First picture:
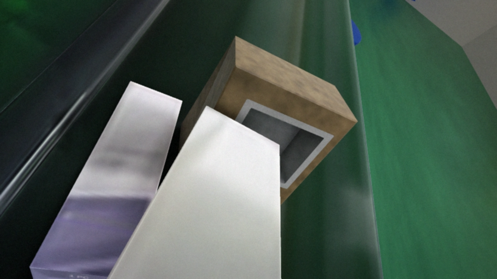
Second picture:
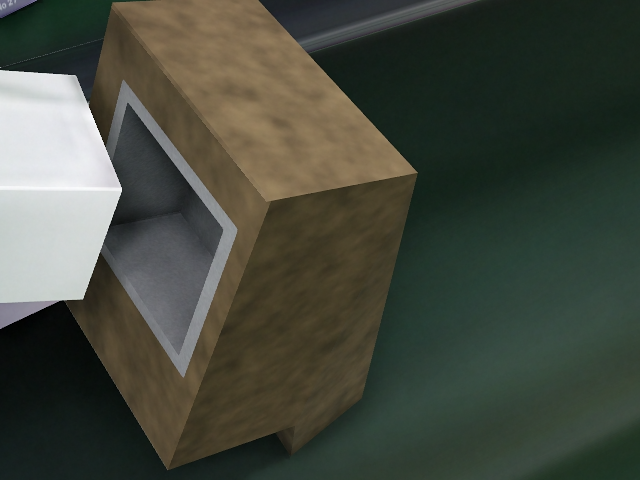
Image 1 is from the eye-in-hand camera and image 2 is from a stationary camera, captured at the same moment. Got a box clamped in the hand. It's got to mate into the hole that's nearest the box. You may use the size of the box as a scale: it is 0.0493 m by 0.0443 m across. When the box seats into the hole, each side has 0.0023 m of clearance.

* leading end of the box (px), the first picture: (227, 152)
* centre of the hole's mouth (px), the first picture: (270, 150)
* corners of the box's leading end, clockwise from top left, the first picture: (206, 105), (279, 145), (244, 190), (178, 158)
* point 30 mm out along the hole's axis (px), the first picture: (275, 184)
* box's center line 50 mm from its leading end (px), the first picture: (209, 212)
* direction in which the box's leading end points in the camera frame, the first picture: [0.10, -0.52, 0.85]
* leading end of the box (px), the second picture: (79, 187)
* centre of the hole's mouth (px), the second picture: (153, 229)
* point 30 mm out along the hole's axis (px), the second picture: (54, 248)
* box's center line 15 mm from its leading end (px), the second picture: (28, 186)
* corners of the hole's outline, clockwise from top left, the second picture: (127, 101), (223, 229), (178, 356), (94, 229)
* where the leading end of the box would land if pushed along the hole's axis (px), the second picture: (104, 182)
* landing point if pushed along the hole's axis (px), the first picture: (227, 143)
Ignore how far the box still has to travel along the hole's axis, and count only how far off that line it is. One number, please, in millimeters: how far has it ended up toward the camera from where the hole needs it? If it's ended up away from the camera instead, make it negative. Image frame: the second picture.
-24.3 mm
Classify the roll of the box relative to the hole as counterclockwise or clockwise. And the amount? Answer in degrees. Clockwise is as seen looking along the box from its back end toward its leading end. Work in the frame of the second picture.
clockwise, 2 degrees
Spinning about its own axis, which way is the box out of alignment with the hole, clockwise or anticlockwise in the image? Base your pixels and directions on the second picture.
It's out clockwise.
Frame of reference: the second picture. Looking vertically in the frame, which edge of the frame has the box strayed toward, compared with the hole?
The top edge
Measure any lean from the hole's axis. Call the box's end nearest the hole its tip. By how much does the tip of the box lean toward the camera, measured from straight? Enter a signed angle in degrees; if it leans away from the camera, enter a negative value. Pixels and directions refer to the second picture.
5°
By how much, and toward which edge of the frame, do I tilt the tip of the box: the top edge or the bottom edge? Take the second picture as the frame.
9° toward the top edge
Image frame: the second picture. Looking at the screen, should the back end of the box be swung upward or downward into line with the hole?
downward
